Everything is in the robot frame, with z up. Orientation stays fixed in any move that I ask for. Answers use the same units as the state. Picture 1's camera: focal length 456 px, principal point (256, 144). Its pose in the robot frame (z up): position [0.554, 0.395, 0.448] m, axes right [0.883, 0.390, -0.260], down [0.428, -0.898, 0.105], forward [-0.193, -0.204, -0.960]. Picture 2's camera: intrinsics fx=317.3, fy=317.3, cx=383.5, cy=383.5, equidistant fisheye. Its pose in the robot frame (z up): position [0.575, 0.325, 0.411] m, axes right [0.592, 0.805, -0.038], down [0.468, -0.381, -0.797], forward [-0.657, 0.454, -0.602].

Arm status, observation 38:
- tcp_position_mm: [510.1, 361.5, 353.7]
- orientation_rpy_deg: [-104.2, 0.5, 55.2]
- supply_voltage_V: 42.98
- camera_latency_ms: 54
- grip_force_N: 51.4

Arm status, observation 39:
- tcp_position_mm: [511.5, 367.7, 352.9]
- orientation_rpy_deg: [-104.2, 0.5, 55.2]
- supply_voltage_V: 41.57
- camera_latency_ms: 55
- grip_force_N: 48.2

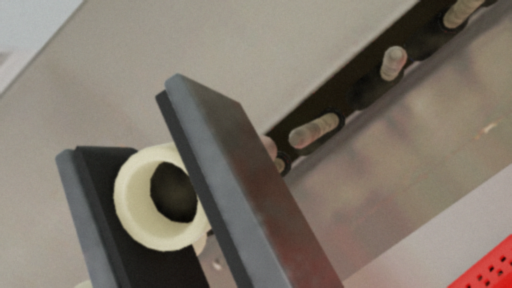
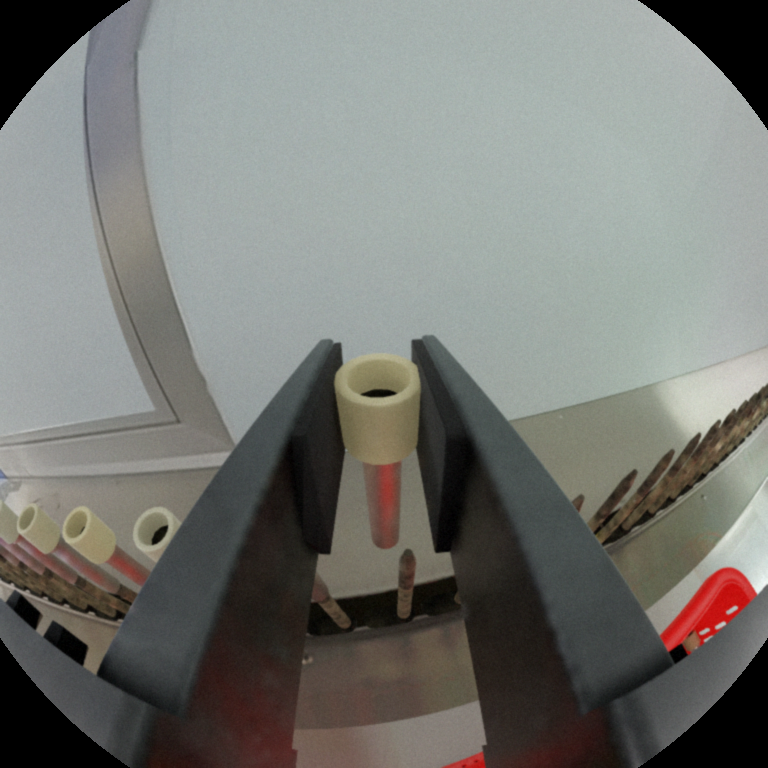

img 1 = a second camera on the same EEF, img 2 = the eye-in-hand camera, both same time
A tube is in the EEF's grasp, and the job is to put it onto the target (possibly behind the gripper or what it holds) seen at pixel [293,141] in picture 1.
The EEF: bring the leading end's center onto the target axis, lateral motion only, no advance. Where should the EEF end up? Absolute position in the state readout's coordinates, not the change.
[519.6, 374.3, 352.9]
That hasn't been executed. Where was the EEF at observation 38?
[510.1, 361.5, 353.7]
